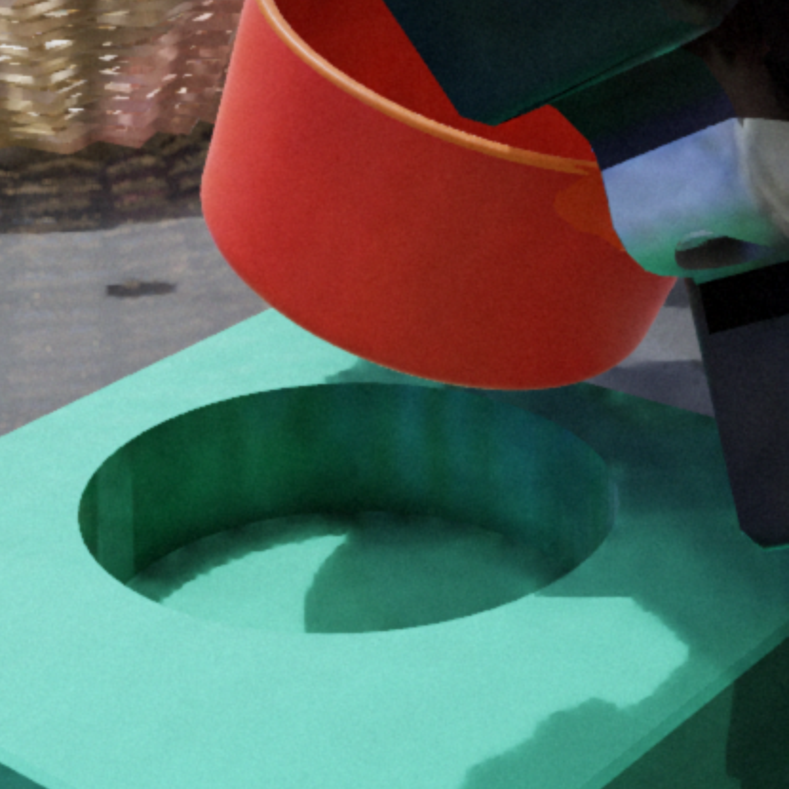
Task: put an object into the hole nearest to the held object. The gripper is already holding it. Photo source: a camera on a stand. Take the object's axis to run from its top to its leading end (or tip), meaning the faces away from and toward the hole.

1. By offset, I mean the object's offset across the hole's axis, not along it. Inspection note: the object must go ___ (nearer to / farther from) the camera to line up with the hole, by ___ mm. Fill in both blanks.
Nearer to, 27.4 mm
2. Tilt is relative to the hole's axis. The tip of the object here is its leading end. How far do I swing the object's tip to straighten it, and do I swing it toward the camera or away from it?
11°, toward the camera
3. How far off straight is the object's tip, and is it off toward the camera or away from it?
11°, away from the camera
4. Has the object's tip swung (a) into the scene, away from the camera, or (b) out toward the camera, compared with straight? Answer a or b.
a
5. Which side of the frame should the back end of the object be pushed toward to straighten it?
Left
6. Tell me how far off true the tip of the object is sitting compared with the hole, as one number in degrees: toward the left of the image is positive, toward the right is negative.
19°
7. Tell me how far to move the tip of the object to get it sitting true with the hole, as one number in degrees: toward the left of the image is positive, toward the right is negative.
-19°
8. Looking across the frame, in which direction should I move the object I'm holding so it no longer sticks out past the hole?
To the left.
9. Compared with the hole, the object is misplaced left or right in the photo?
Right
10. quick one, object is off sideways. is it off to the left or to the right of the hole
to the right
